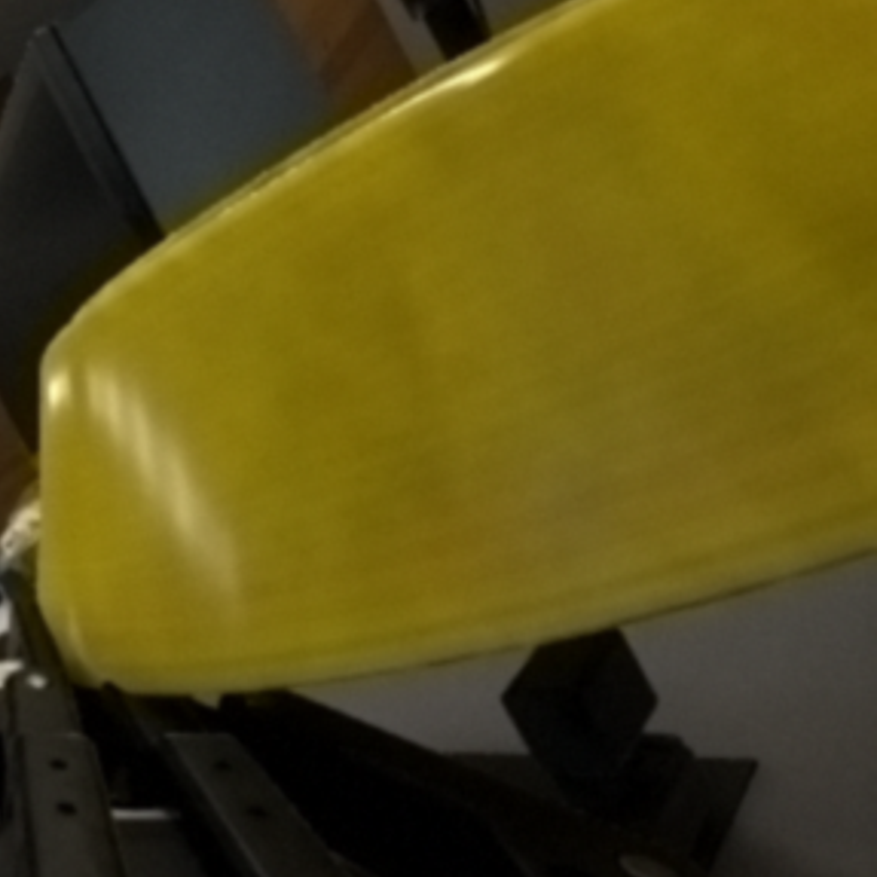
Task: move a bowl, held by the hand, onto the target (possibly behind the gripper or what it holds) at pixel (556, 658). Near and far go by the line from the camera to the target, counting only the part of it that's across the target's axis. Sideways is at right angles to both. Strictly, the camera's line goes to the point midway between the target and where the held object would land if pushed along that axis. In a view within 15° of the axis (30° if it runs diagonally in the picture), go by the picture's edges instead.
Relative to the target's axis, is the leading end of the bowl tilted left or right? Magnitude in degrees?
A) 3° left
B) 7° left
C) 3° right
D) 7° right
B
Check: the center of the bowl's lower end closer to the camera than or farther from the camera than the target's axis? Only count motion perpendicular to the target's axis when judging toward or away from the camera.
Closer
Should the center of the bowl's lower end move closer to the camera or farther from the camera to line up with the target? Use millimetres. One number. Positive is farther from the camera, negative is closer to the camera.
18.2
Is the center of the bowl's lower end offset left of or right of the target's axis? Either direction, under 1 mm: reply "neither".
Left
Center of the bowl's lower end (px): [426, 492]
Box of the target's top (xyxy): [495, 621, 618, 696]
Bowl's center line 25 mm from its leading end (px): [385, 382]
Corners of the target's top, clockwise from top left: [542, 629], [618, 621], [572, 693], [495, 696]
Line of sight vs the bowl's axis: 77°
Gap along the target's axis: 54.7 mm
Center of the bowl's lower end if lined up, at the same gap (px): [445, 459]
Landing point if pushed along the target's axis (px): [545, 704]
